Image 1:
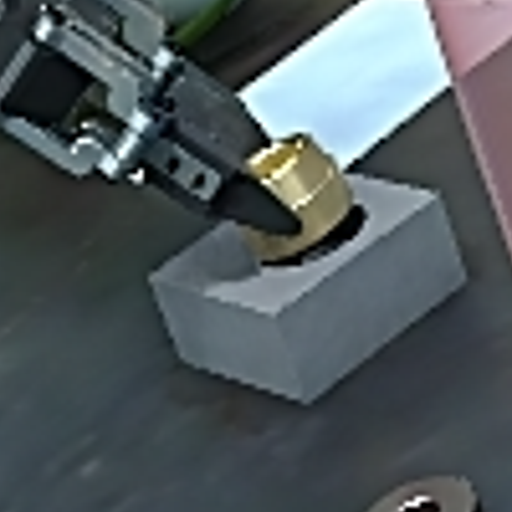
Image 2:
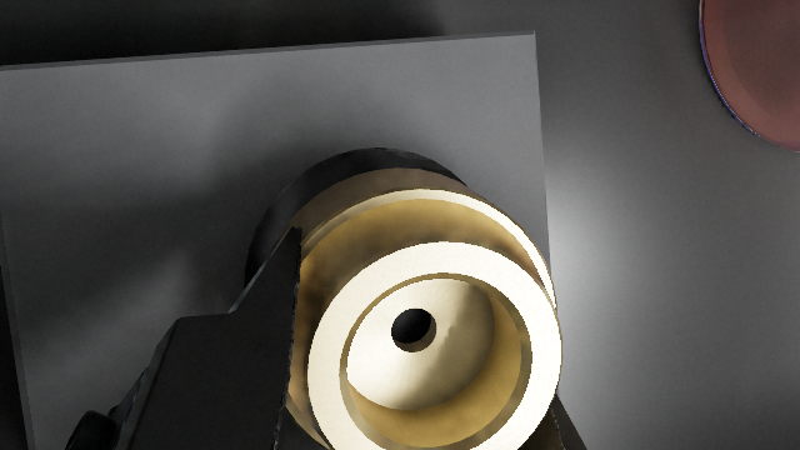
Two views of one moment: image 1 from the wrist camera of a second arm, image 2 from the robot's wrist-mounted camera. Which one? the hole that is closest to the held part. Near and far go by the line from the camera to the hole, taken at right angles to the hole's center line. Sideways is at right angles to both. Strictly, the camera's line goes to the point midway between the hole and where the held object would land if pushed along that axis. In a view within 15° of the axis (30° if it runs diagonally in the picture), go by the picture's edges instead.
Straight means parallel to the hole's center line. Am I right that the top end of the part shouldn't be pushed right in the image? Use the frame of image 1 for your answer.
No
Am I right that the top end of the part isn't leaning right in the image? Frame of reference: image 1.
Yes
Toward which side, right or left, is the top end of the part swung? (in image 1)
left
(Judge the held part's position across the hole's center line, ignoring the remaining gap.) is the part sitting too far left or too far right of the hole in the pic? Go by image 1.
too far left
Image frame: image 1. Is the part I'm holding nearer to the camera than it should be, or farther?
It's nearer than it should be.
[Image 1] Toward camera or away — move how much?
1.7 mm away from the camera.
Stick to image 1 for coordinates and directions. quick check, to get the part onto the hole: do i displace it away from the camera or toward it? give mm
away from the camera, 1.7 mm
